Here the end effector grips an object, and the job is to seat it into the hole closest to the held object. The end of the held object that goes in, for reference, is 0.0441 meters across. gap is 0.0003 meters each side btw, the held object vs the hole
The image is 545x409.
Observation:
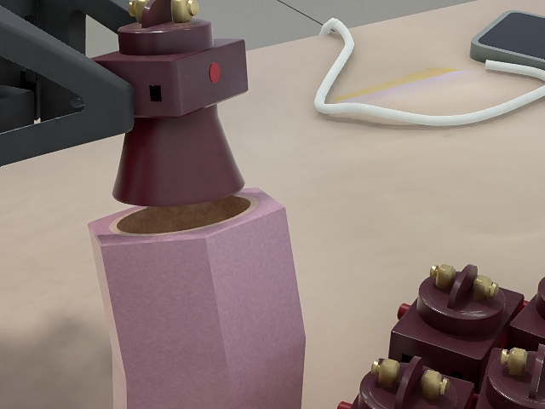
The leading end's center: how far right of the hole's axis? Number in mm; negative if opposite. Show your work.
Leading end at (178, 189), hole at (183, 214)
Gap along the axis ≈ 7.6 mm
Pushed straight in, it lands at (182, 211)
Its miss has a component of 0.6 px left
Scale that way ≈ 3.02 px/mm
Offset = 0.6 / 3.02 = 0.2 mm
Final answer: -0.2
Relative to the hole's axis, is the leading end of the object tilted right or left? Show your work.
Leading end at (178, 189)
50 mm back along its center line: (165, 39)
If it were straight, that would be at (152, 40)
The difference has a component of 13.2 px right
At about 3.11 px/mm, that's 13.2 / 3.11 = 4.2 mm
Its back end leans asin(4.2 / 50) = 5° that way, so its leading end points left
Final answer: left
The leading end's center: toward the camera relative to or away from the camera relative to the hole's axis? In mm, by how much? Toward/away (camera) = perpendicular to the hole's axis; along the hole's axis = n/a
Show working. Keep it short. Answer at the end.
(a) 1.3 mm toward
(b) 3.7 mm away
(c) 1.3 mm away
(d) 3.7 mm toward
Leading end at (178, 189), hole at (183, 214)
Gap along the axis ≈ 7.6 mm
Pushed straight in, it lands at (182, 211)
Its miss has a component of 2.5 px away from the camera
Scale that way ≈ 0.67 px/mm
Offset = 2.5 / 0.67 = 3.7 mm
Final answer: b
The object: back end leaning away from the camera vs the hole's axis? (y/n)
no
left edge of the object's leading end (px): (112, 195)
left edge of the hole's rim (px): (116, 225)
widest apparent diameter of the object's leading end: 133 px
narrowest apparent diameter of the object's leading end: 31 px
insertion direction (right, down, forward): [0.15, 0.96, 0.23]
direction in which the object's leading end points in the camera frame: [0.07, 0.97, 0.25]
